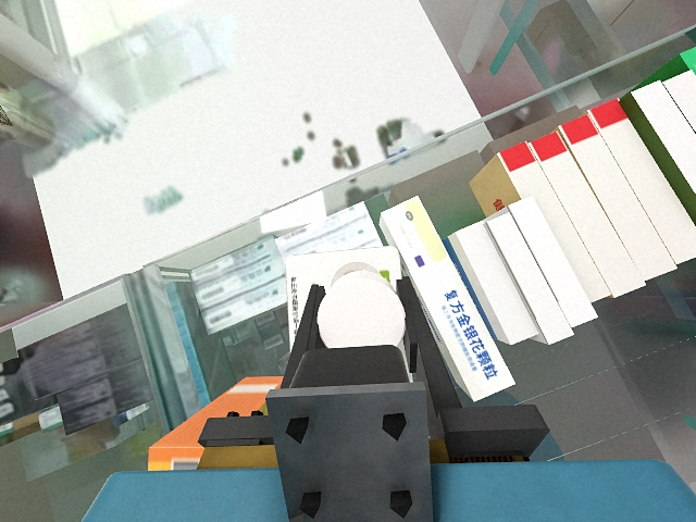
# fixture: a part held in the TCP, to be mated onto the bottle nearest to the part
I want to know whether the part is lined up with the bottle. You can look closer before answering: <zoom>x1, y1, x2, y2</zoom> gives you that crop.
<zoom>300, 260, 440, 400</zoom>
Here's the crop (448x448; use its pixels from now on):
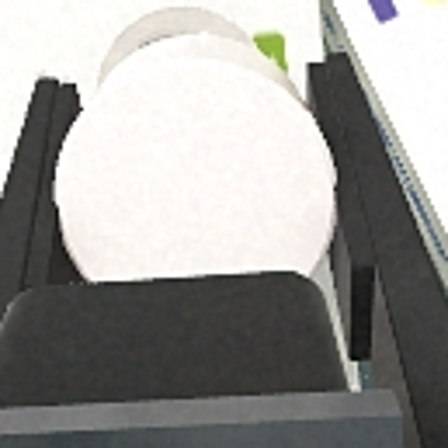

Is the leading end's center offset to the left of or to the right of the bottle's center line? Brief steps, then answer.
Leading end at [198, 149], bottle at [176, 91]
Gap along the axis ≈ 20.7 mm
Pushed straight on, it lands at [200, 141]
Its miss has a component of 24.0 px right
Scale that way ≈ 4.98 px/mm
Offset = 24.0 / 4.98 = 4.8 mm
Answer: right

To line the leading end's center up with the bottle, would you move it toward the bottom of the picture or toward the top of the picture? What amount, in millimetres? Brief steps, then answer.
Leading end at [198, 149], bottle at [176, 91]
Gap along the axis ≈ 20.7 mm
Pushed straight on, it lands at [200, 141]
Its miss has a component of 49.4 px toward the bottom of the picture
Scale that way ≈ 5.02 px/mm
Offset = 49.4 / 5.02 = 9.8 mm
Answer: up, 9.8 mm

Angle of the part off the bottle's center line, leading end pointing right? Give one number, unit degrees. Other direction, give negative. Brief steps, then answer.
Leading end at [198, 149]
20 mm back along its center line: [195, 185]
If it were straight, that would be at [194, 159]
The difference has a component of 0.6 px right
At about 6.7 px/mm, that's 0.6 / 6.7 = 0.1 mm
Its rear end leans asin(0.1 / 20) = 0° that way
Answer: 0

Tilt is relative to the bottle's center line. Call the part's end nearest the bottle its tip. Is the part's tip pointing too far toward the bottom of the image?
No

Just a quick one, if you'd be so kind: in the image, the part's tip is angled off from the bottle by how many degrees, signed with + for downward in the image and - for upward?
-11°

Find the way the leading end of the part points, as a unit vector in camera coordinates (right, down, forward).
[0.08, -0.09, 0.99]
